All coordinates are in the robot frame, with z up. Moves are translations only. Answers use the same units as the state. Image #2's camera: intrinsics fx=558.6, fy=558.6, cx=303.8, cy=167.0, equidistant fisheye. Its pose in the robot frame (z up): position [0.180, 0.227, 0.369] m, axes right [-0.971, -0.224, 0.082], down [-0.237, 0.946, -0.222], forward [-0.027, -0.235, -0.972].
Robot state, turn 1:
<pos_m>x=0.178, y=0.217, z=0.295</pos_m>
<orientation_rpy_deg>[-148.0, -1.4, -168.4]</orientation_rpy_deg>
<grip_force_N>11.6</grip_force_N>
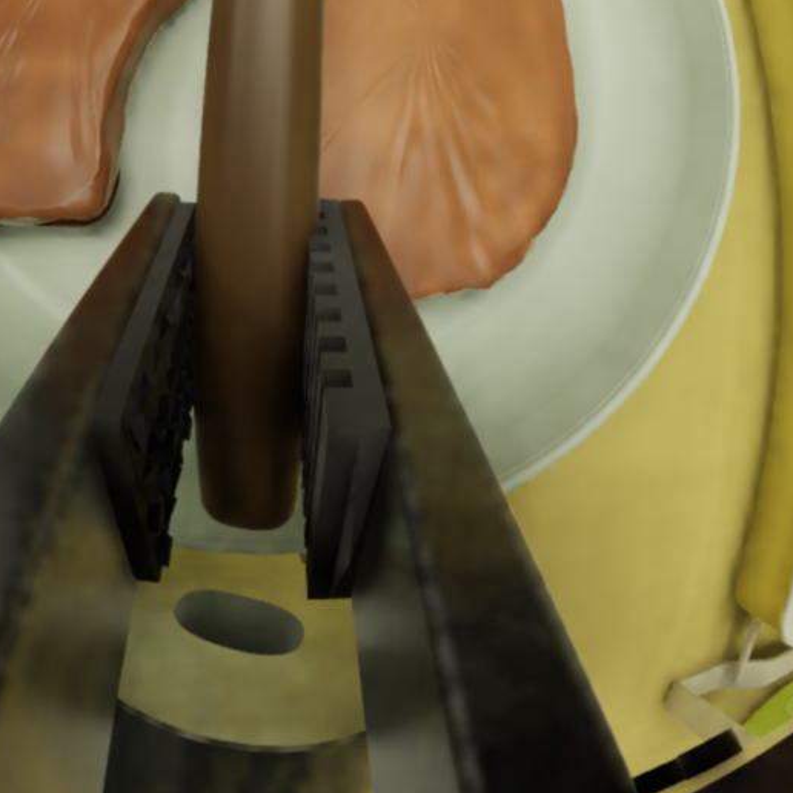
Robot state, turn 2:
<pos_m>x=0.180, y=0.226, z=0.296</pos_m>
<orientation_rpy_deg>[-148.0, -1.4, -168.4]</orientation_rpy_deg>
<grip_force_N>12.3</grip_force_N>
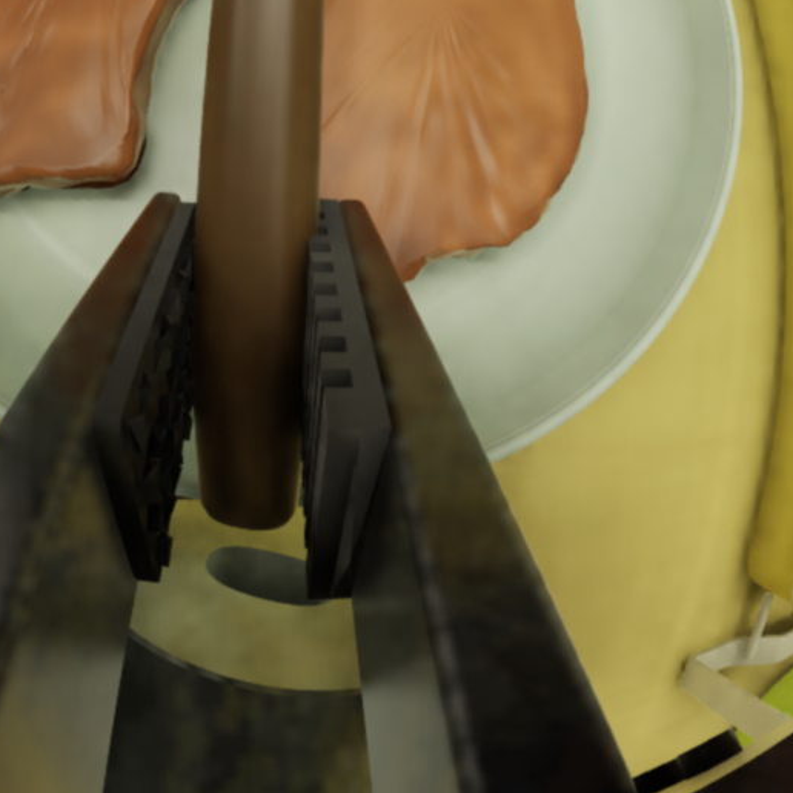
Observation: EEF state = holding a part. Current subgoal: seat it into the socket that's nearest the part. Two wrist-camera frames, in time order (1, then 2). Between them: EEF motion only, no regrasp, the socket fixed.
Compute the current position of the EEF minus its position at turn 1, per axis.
x=0.002, y=0.009, z=0.001

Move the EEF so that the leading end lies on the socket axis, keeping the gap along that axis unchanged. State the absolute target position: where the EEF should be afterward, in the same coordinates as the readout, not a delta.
x=0.175, y=0.226, z=0.297

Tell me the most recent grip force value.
12.3 N

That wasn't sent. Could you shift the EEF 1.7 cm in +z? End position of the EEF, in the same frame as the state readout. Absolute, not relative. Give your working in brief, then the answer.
Now at x=0.180, y=0.226, z=0.296
Move by x=0.000, y=0.000, z=0.017
x: 0.180 + 0.000 = 0.180
y: 0.226 + 0.000 = 0.226
z: 0.296 + 0.017 = 0.313
Final answer: x=0.180, y=0.226, z=0.313
